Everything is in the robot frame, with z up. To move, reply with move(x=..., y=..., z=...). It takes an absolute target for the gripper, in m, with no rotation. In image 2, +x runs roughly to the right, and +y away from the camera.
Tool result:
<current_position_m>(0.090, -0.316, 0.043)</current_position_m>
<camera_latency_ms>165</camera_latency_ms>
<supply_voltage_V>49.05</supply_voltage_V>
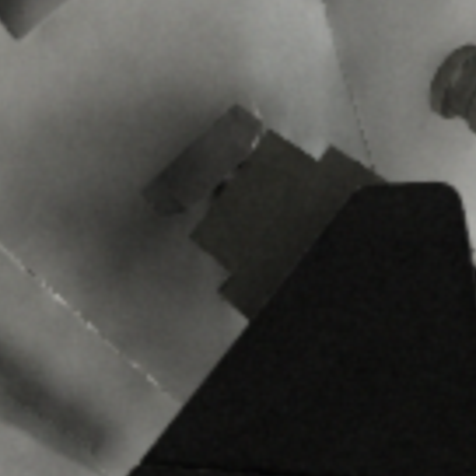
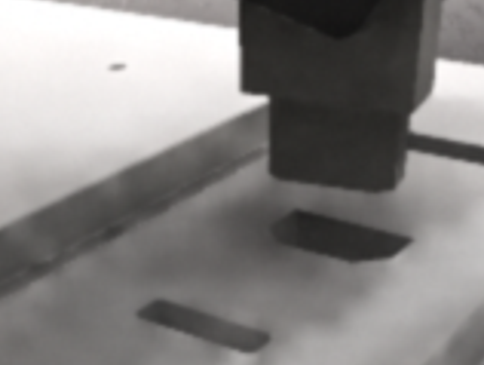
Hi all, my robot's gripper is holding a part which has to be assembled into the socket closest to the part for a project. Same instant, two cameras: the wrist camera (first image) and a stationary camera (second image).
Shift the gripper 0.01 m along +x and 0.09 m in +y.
move(x=0.100, y=-0.226, z=0.043)

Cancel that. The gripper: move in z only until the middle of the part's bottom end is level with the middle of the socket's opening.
move(x=0.090, y=-0.316, z=0.035)
